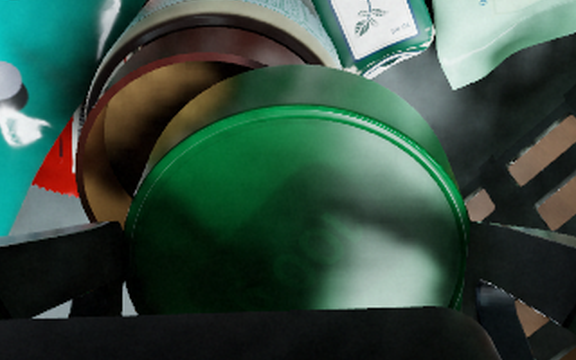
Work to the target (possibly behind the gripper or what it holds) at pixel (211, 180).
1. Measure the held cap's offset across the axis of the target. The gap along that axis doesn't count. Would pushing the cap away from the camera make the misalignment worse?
Yes
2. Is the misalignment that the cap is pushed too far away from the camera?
Yes
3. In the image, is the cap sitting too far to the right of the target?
Yes
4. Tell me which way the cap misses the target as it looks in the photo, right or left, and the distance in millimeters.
Right, 19 millimeters
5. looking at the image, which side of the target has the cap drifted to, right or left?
right
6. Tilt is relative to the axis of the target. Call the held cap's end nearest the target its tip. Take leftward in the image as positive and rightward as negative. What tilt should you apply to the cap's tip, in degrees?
2°
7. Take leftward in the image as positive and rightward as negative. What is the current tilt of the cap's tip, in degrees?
-2°
